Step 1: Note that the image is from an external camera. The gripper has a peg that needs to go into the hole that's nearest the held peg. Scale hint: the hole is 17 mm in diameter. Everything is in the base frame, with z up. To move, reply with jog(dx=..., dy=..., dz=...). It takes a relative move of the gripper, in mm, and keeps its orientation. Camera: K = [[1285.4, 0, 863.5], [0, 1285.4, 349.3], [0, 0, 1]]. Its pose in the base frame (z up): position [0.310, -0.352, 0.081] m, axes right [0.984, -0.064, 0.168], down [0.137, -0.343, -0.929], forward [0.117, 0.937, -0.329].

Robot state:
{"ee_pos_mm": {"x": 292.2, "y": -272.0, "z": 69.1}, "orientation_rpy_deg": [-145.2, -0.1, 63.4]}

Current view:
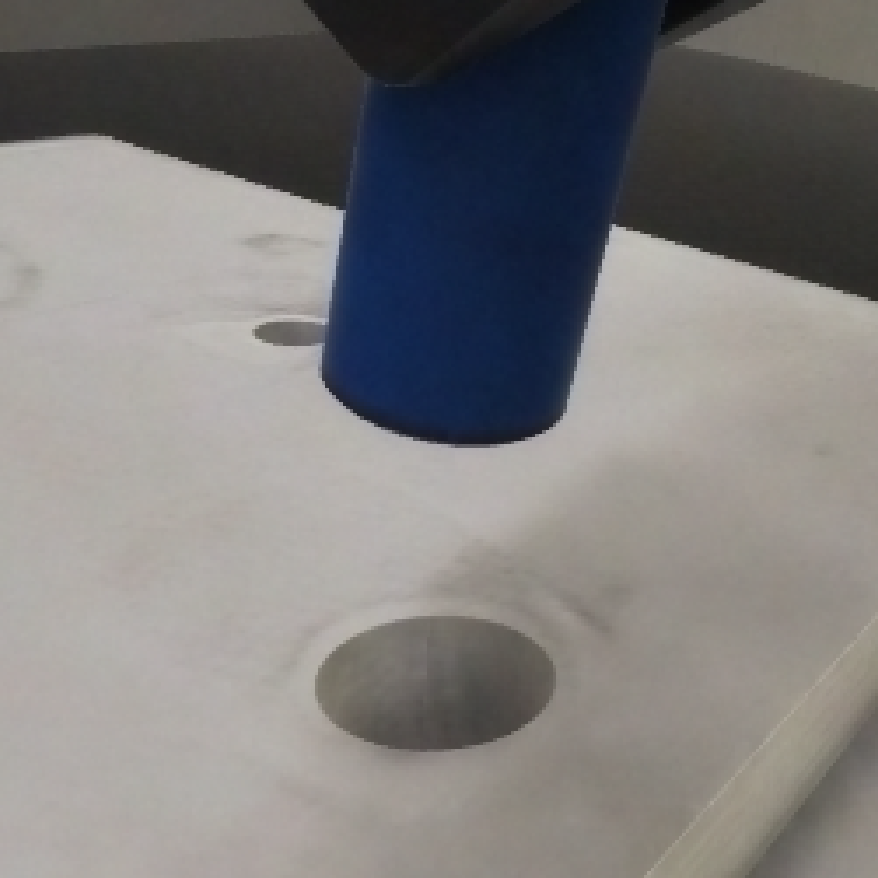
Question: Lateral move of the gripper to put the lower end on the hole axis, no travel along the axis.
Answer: jog(dx=0.1, dy=3.6, dz=0.0)
